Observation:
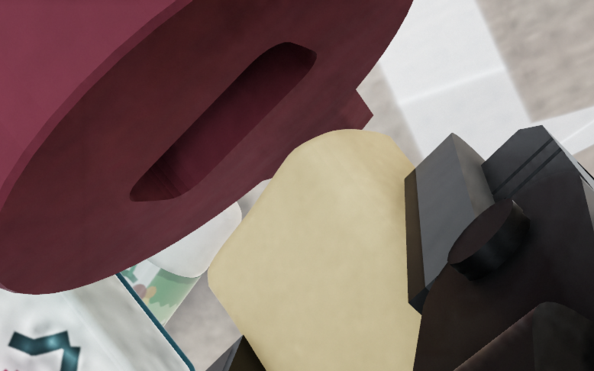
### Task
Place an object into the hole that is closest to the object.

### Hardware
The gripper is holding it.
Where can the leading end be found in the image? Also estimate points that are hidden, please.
x=292, y=203
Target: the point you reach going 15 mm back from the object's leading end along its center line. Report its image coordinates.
x=364, y=304
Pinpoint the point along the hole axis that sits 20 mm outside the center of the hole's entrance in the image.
x=333, y=255
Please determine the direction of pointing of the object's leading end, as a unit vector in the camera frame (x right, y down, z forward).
[-0.54, -0.73, 0.42]
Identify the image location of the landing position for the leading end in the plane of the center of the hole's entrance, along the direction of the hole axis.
x=223, y=121
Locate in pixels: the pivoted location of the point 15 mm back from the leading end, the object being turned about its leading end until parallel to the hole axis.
x=377, y=304
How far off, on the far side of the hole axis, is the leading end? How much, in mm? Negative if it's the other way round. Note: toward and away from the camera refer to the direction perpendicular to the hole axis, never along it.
-1.6
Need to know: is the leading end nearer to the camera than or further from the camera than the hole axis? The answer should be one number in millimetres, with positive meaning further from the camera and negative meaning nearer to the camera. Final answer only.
-1.6
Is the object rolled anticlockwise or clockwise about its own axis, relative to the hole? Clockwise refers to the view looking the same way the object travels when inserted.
Anticlockwise
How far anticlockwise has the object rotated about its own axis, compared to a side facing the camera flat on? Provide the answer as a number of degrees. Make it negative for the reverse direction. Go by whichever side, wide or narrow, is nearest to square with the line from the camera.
+34
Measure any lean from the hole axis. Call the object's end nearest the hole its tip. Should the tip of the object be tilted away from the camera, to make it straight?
No
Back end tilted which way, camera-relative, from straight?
Toward the camera.
